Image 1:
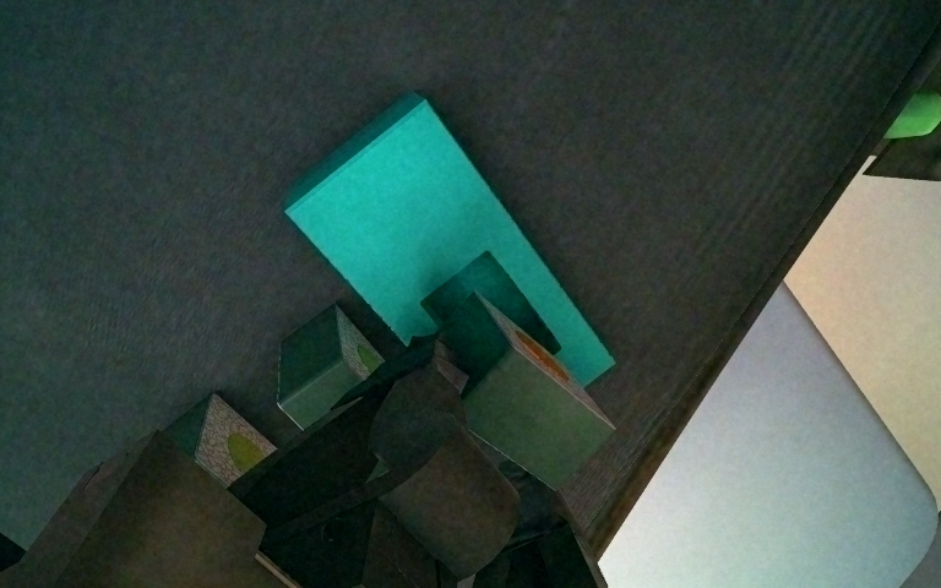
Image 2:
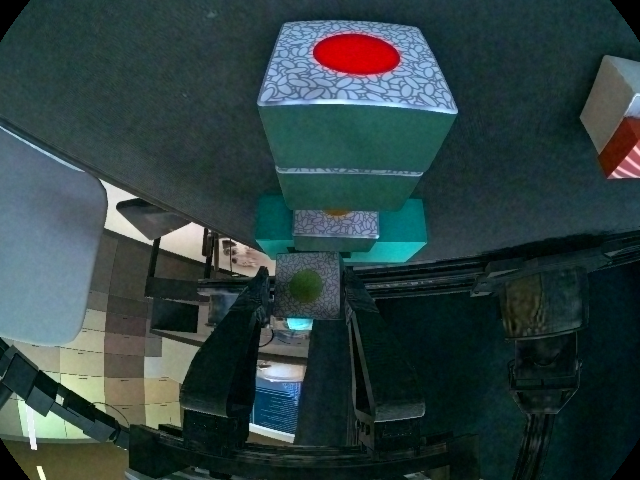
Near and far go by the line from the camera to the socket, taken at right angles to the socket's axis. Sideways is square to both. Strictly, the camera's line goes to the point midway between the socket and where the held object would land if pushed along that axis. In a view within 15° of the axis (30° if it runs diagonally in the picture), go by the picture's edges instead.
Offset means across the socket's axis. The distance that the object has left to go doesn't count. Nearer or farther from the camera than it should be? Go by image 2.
nearer
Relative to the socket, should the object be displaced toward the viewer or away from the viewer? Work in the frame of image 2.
Away from the viewer
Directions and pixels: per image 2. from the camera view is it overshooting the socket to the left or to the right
to the left
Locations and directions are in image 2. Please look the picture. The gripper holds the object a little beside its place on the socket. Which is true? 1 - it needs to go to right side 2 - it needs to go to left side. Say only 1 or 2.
1
